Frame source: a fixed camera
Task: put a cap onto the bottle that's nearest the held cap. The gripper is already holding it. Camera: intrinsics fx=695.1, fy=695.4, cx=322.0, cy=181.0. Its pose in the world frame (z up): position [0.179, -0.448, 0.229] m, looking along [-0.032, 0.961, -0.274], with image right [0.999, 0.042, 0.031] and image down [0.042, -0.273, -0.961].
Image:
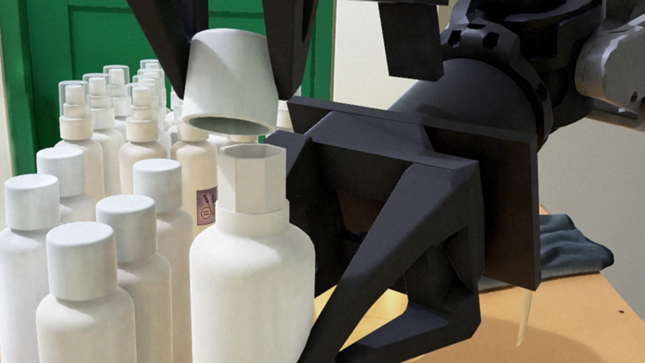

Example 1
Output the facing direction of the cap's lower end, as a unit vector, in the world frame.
[-0.04, -0.40, -0.92]
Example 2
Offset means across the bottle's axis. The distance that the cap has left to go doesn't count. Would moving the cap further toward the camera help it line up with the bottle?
No
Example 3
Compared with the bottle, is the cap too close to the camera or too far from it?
Too close
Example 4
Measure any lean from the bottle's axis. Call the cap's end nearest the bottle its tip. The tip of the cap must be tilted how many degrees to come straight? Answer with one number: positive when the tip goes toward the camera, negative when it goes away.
-23°
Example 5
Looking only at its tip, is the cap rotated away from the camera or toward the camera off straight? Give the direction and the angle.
Toward the camera, 23°
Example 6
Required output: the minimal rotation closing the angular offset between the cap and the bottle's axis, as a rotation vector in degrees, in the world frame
[24, -2, 0]
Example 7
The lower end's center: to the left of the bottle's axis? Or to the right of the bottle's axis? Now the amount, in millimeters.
6 mm left
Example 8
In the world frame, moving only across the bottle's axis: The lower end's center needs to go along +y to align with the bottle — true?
yes
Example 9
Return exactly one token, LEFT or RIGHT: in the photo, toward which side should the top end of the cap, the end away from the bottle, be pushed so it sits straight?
LEFT
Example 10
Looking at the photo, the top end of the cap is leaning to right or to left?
right
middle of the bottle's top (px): (252, 151)
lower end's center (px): (229, 126)
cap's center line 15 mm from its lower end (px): (234, 71)
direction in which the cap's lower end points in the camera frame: [-0.08, 0.99, -0.13]
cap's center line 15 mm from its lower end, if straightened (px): (228, 69)
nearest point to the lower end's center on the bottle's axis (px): (252, 121)
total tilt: 24°
